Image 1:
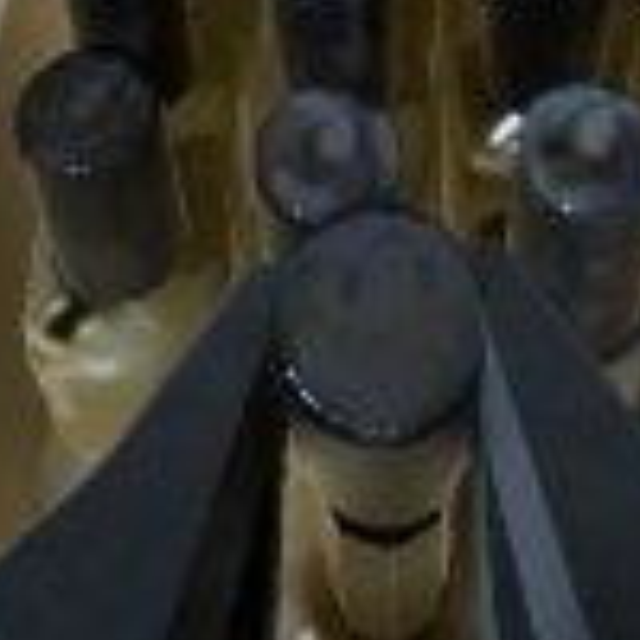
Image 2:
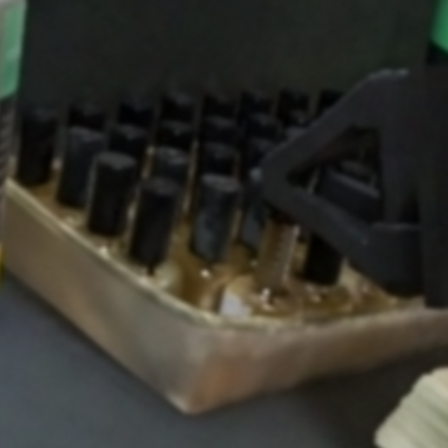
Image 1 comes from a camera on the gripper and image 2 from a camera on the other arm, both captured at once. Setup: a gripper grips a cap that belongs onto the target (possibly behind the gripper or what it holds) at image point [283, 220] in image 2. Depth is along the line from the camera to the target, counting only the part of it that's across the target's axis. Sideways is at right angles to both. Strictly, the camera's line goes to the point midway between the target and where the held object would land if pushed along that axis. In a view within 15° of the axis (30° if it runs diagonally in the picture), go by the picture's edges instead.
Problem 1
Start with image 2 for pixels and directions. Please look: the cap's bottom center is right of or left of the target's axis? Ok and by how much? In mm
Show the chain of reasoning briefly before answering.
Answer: Bottom at (280, 208), target at (283, 220)
Gap along the axis ≈ 3.5 mm
Pushed straight on, it lands at (278, 216)
Its miss has a component of 5.8 px left
Scale that way ≈ 2.81 px/mm
Offset = 5.8 / 2.81 = 2.1 mm
=> Left, 2.1 mm
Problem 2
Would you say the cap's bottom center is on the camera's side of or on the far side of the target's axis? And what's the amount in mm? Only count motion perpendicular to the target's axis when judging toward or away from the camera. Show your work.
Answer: Image 2: bottom at (280, 208), target at (283, 220)
Image 1: bottom at (383, 418), target at (384, 468)
Let g be the gap along the axis, d the offset away from image 2's camera, and s the offset to the right in image 2
s ≈ -2.1 mm
In image 2 it looks 3.9 mm out along the axis: 0.93 g + 0.36 d = 3.9
In image 1 it looks 0.1 mm across the axis (right is positive): 0.81 d + 0.59 s = 0.1
Solving: g = 3.6 mm, d = 1.7 mm
=> Far side, 1.7 mm
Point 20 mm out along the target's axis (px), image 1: (380, 368)
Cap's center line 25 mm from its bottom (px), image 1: (378, 333)
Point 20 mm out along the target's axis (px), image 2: (295, 169)
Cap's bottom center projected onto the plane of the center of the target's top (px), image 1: (384, 435)
